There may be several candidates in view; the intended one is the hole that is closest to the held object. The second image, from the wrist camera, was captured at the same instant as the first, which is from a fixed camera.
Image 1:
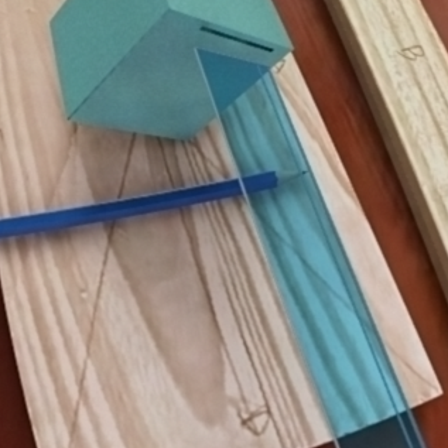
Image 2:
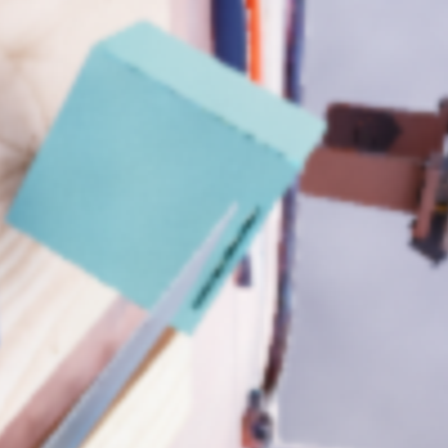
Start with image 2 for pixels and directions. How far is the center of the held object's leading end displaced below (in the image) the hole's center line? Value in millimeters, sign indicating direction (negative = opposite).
-2.2
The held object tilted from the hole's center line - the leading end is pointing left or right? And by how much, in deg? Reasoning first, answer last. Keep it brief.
Leading end at x=207, y=255
50 mm back along its center line: x=153, y=326
If it were straight, that would be at x=153, y=328
The difference has a component of 0.1 px left
At about 4.47 px/mm, that's 0.1 / 4.47 = 0.0 mm
Its tail end leans asin(0.0 / 50) = 0° that way
Final answer: 0 degrees
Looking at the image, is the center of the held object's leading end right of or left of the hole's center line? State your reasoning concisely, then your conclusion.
Leading end at x=207, y=255, hole at x=224, y=260
Gap along the axis ≈ 3.8 mm
Pushed straight in, it lands at x=210, y=250
Its miss has a component of 15.1 px left
Scale that way ≈ 3.85 px/mm
Offset = 15.1 / 3.85 = 3.9 mm
Final answer: Left
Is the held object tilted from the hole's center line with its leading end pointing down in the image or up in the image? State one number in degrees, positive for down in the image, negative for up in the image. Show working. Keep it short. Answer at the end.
Leading end at x=207, y=255
50 mm back along its center line: x=153, y=326
If it were straight, that would be at x=153, y=328
The difference has a component of 2.0 px up in the image
At about 4.13 px/mm, that's 2.0 / 4.13 = 0.5 mm
Its tail end leans asin(0.5 / 50) = 1° that way, so its leading end points down in the image
Final answer: 1
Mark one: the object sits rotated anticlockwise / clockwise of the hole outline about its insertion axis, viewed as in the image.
anticlockwise
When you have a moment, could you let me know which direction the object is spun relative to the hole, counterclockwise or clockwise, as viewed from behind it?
Counterclockwise
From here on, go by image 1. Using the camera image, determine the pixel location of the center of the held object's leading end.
x=232, y=56
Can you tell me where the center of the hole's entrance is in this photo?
x=238, y=40
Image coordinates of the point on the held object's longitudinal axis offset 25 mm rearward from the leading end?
x=256, y=120
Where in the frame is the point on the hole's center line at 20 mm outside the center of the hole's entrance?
x=258, y=89
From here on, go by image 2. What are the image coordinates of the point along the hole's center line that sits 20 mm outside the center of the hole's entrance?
x=206, y=287
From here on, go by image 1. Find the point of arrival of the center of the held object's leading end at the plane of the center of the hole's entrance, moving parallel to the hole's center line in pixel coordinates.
x=229, y=47
